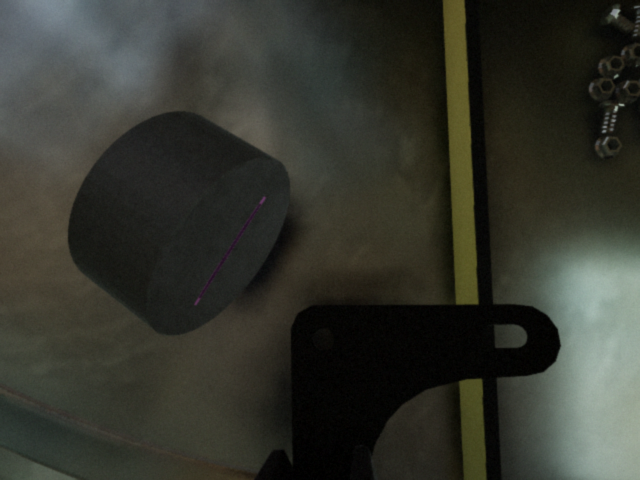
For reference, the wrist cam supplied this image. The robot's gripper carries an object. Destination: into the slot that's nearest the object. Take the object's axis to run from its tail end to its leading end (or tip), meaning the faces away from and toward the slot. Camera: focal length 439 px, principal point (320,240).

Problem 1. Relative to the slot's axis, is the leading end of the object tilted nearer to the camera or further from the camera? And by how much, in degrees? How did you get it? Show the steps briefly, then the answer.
If it were straight, the object would be seen about 77° from end-on
It's seen about 73° from end-on
Its tail end leans 77 - 73 = 4° nearer to the camera, so its leading end points further from the camera
So: Further, 4°

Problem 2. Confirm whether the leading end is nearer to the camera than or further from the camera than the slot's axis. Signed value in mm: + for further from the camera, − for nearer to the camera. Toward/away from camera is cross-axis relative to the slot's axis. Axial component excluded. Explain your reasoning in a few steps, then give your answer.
Leading end at (298,313), slot at (229,250)
Gap along the axis ≈ 30.2 mm
Pushed straight in, it lands at (223,262)
Its miss has a component of 2.0 px further from the camera
Scale that way ≈ 1.3 px/mm
Offset = 2.0 / 1.3 = 1.5 mm
So: 1.5

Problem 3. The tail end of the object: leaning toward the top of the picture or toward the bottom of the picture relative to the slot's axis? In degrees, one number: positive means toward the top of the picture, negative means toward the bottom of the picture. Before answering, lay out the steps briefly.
Leading end at (298,313)
50 mm back along its center line: (423,442)
If it were straight, that would be at (443,412)
The difference has a component of 34.5 px toward the bottom of the picture
At about 3.76 px/mm, that's 34.5 / 3.76 = 9.2 mm
Its tail end leans asin(9.2 / 50) = 11° that way, so its leading end points toward the top of the picture
So: -11

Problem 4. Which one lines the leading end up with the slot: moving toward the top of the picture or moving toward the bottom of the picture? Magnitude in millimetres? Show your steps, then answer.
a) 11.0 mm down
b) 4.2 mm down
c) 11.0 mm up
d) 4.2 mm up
Leading end at (298,313), slot at (229,250)
Gap along the axis ≈ 30.2 mm
Pushed straight in, it lands at (223,262)
Its miss has a component of 12.9 px toward the bottom of the picture
Scale that way ≈ 3.1 px/mm
Offset = 12.9 / 3.1 = 4.2 mm
So: d

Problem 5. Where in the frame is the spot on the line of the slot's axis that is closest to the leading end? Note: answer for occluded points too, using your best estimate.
(304,301)
